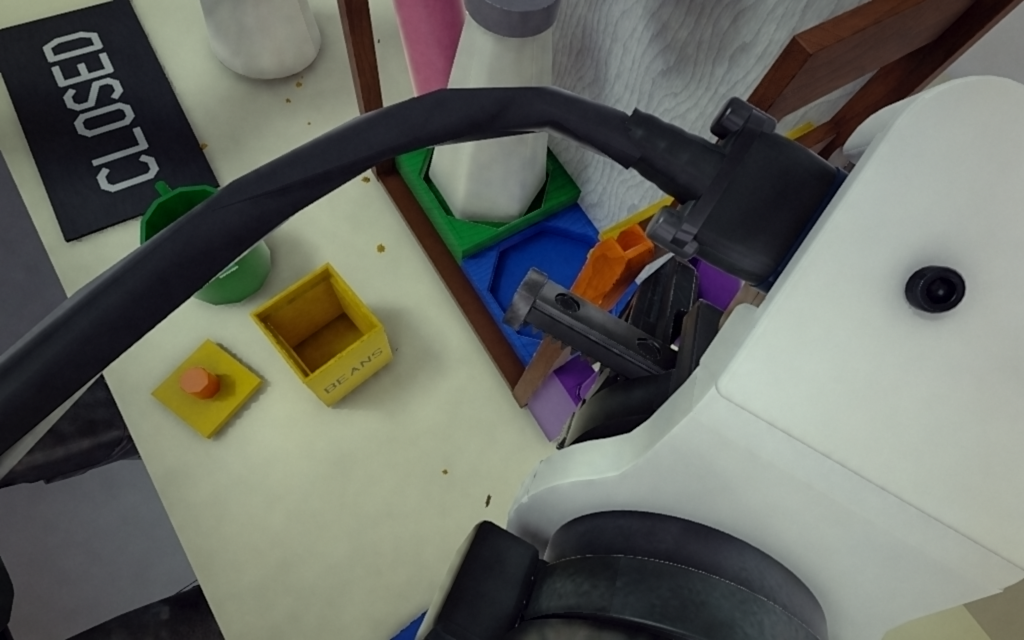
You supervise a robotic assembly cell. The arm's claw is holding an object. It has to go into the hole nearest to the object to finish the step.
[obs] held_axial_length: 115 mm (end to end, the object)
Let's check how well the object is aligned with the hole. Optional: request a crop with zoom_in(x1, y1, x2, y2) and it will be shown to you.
zoom_in(510, 360, 610, 460)
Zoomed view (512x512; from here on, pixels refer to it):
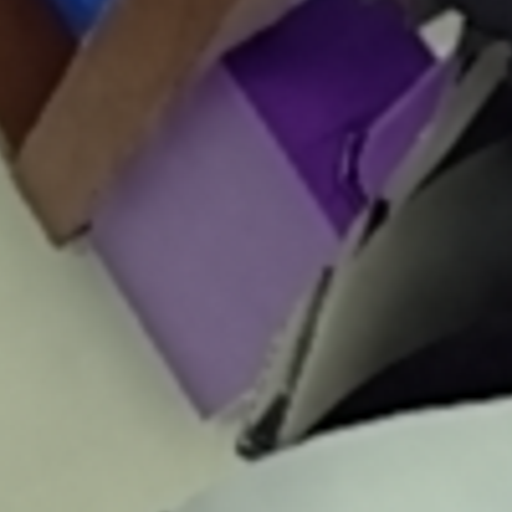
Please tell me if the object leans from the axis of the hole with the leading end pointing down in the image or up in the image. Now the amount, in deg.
Hard to tell from this view: somewhere between 7° up and 32° down. A closer look or another angle would help.
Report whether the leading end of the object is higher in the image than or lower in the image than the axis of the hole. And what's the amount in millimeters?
Lower, 2 mm
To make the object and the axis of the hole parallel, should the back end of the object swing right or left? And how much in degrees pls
Unclear from this view: probably between 31° left and 8° right. I'd look again from closer, or from another side.
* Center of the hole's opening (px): [404, 168]
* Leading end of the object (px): [392, 179]
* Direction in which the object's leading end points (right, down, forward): [-0.23, 0.46, 0.86]
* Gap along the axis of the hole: 5 mm
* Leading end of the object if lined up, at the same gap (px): [417, 158]
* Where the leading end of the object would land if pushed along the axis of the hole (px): [380, 189]
